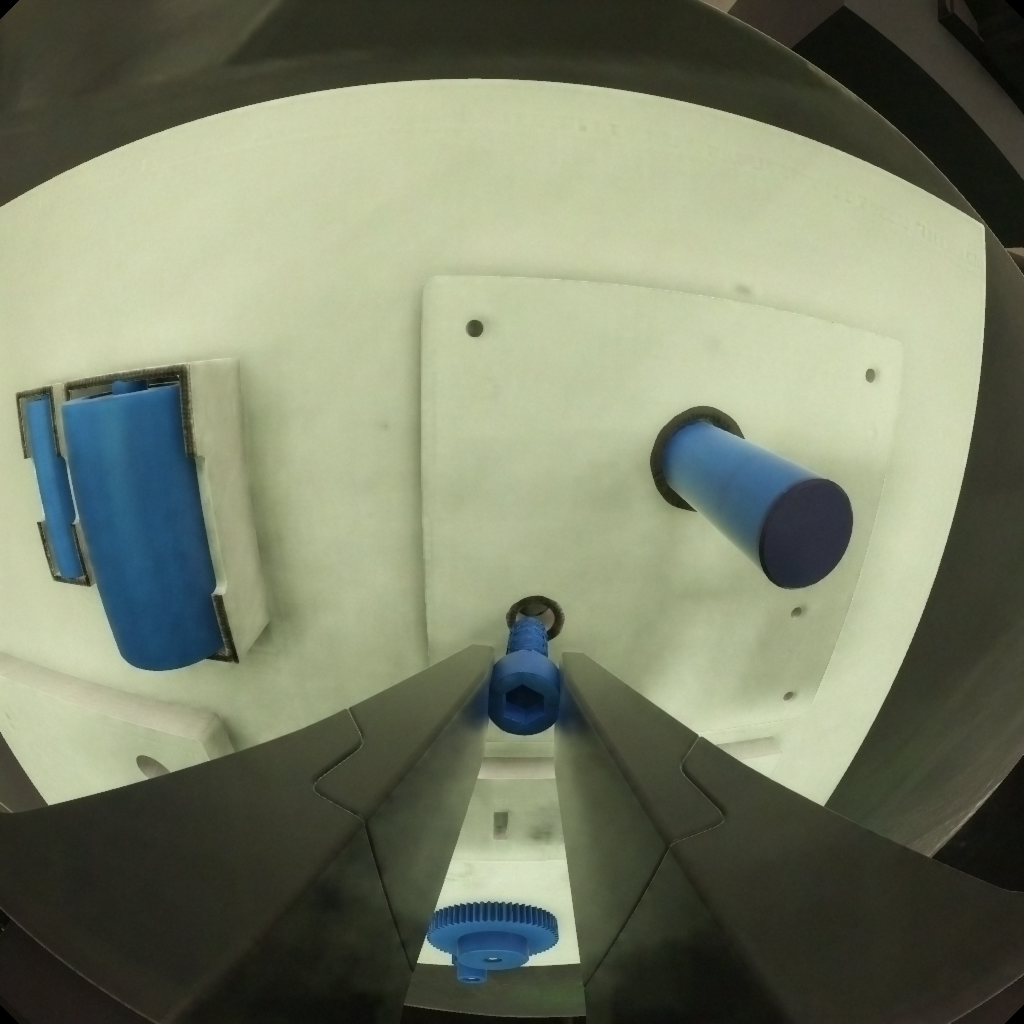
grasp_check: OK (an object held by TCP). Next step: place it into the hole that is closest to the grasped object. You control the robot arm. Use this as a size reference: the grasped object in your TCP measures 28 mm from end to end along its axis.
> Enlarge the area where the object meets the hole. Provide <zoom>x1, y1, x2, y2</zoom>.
<zoom>460, 560, 640, 740</zoom>
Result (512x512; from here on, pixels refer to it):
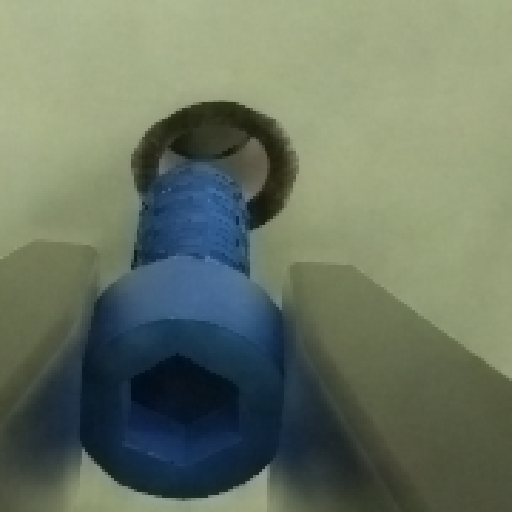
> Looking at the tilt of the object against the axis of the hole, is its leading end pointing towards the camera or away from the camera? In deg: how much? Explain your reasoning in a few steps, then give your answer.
If it were straight, the object would be seen about 34° from end-on
It's seen about 24° from end-on
Its rear end leans 34 - 24 = 10° towards the camera, so its leading end points away from the camera
=> away, 10 degrees
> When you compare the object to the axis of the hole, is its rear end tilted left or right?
left
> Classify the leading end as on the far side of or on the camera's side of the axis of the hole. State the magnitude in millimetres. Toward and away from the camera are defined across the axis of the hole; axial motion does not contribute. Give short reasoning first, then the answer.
Leading end at x=194, y=213, hole at x=214, y=172
Gap along the axis ≈ 6.8 mm
Pushed straight in, it lands at x=189, y=164
Its miss has a component of 10.8 px towards the camera
Scale that way ≈ 10.79 px/mm
Offset = 10.8 / 10.79 = 1.0 mm
=> camera's side, 1.0 mm
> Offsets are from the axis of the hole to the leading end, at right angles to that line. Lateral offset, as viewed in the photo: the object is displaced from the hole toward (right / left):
Left
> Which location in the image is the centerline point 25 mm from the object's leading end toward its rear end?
x=182, y=388
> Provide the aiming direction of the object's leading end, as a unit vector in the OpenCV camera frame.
[0.06, -0.17, 0.98]
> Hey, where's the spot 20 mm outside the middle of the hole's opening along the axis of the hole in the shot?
x=234, y=332
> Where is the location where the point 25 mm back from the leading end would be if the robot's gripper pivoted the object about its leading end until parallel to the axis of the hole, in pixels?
x=217, y=446
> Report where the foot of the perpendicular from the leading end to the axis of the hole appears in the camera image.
x=220, y=221
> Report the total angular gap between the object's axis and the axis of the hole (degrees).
11 degrees
